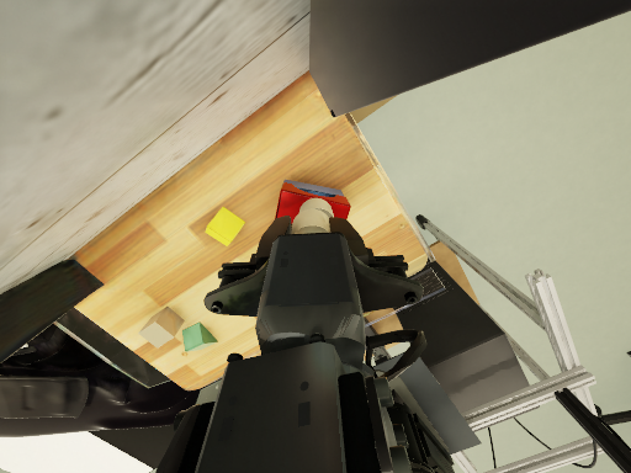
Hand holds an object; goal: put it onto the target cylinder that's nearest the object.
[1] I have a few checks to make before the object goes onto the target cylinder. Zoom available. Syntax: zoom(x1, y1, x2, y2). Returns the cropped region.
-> zoom(230, 160, 360, 290)
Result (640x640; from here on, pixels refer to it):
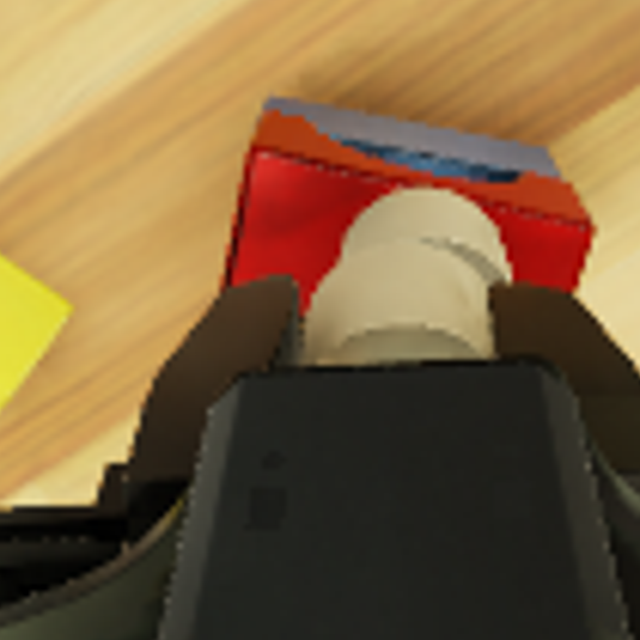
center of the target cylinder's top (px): (427,328)
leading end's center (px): (403,333)
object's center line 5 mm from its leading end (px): (403,348)
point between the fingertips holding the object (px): (404,352)
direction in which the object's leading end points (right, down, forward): [-0.02, -0.43, 0.90]
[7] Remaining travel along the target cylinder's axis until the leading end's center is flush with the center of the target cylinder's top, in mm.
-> Unclear at this size: roughly 1 to 21 mm. A closer look would help.
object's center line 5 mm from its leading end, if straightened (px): (404,347)
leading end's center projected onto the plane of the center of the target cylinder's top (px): (402,317)
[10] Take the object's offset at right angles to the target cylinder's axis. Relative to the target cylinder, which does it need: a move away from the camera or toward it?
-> away
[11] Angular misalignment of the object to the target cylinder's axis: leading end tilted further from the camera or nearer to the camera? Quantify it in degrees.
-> nearer, 2°
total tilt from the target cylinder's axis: 2°
